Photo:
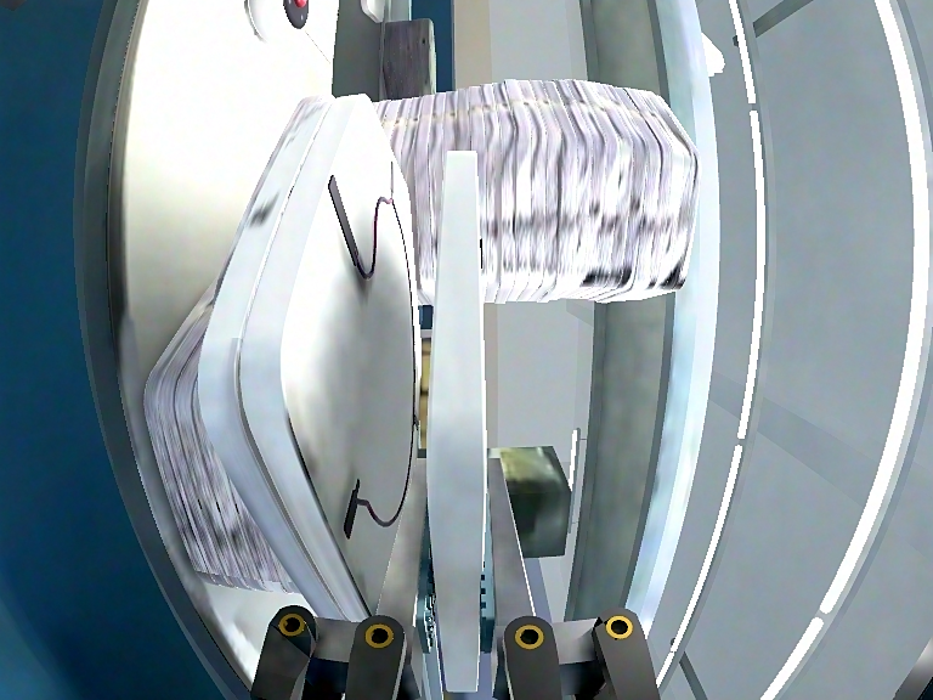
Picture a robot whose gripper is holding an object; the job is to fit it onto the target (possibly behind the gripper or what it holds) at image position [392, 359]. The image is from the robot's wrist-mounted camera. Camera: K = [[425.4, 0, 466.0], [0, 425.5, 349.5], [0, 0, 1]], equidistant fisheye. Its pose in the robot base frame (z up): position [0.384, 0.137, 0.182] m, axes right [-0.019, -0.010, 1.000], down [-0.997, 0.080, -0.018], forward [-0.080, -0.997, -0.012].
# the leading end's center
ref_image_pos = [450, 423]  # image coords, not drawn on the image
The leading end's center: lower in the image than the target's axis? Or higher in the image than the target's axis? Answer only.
lower
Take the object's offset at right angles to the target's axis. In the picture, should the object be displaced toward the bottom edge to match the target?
No
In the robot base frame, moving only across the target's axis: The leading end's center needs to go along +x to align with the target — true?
yes
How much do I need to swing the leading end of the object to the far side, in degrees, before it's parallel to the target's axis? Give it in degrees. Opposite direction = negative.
0.7
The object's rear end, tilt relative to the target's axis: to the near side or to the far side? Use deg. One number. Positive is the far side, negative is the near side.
0.7
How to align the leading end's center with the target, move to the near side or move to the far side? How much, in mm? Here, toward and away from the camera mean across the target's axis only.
Hard to tell from this view: probably between 9.0 mm to the near side and 6.0 mm to the far side. A closer look or another angle would help.
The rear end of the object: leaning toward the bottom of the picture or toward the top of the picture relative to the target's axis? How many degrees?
0.9° down
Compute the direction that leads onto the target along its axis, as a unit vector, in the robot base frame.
[0.00, 0.00, -1.00]
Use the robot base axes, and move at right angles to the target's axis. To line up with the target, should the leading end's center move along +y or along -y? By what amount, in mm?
Can't tell exactly from this view: somewhere between 11.0 mm -y and 2.0 mm +y. A closer look or another angle would help.
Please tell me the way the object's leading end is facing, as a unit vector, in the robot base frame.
[0.02, 0.01, -1.00]
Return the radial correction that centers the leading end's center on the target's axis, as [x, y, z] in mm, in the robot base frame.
[33.6, -7.7, 0.0]
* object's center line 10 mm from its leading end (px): [469, 423]
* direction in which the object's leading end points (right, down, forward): [-1.00, 0.00, 0.00]
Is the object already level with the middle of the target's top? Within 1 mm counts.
no
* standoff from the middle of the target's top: 30.7 mm
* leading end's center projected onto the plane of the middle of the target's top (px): [392, 423]
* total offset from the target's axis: 34.5 mm
